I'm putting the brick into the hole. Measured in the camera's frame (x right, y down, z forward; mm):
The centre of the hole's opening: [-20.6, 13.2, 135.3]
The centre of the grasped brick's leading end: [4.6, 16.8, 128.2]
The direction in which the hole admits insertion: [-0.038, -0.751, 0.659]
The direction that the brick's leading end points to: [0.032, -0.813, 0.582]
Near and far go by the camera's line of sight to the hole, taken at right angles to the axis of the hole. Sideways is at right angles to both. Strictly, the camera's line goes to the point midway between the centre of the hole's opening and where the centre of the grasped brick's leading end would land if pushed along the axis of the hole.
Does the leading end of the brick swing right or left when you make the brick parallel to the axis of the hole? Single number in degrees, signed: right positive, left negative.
-4
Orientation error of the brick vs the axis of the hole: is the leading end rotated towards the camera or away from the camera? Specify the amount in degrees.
6 degrees towards
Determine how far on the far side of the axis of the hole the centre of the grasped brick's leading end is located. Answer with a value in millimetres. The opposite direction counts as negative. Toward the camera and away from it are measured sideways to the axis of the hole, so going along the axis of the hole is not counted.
-4.1
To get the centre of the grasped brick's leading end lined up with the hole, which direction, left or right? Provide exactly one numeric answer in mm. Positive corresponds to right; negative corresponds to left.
-24.8
